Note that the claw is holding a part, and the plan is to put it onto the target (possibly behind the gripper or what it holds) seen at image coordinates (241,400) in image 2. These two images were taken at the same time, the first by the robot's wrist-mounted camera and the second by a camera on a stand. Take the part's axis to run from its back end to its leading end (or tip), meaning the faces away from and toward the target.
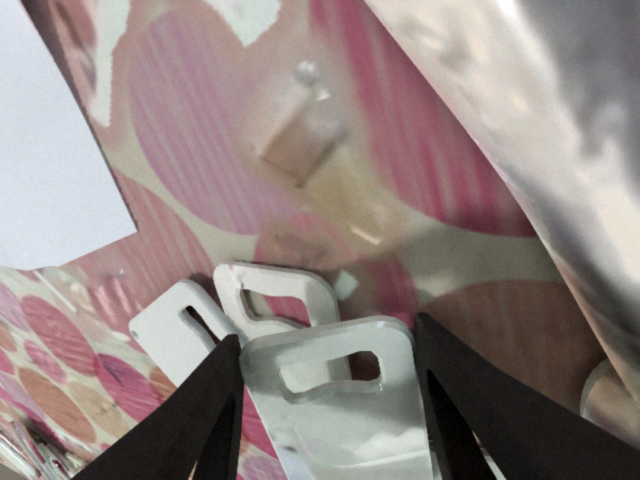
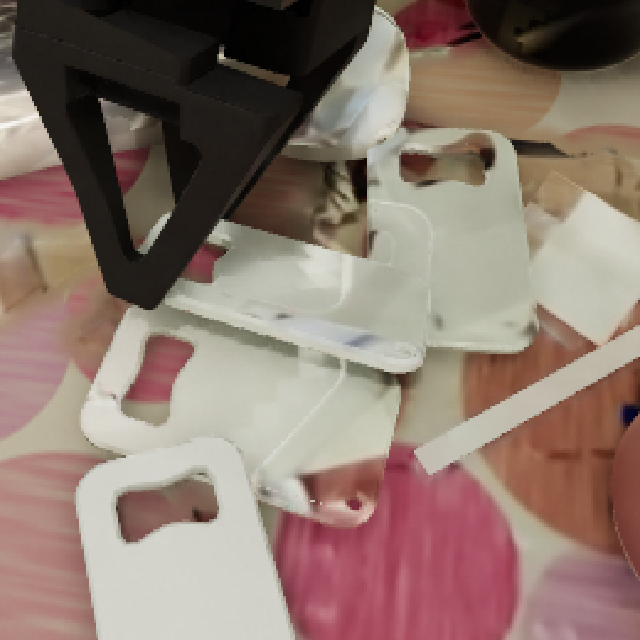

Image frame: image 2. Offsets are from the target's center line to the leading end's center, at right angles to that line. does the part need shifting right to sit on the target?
no
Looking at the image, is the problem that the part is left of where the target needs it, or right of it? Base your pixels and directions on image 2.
It's right of it.
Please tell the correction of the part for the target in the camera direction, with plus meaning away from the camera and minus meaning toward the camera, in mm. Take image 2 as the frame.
-27.9 mm
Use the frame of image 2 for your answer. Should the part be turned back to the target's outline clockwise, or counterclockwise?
clockwise
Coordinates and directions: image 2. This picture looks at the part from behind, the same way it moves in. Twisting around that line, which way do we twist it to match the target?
Clockwise.
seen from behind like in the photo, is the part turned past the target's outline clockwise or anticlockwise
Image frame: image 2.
anticlockwise
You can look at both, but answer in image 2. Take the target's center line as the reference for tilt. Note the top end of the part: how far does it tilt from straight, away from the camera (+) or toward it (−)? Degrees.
26°
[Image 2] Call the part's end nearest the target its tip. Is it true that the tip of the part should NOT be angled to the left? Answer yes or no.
yes
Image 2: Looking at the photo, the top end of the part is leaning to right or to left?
right
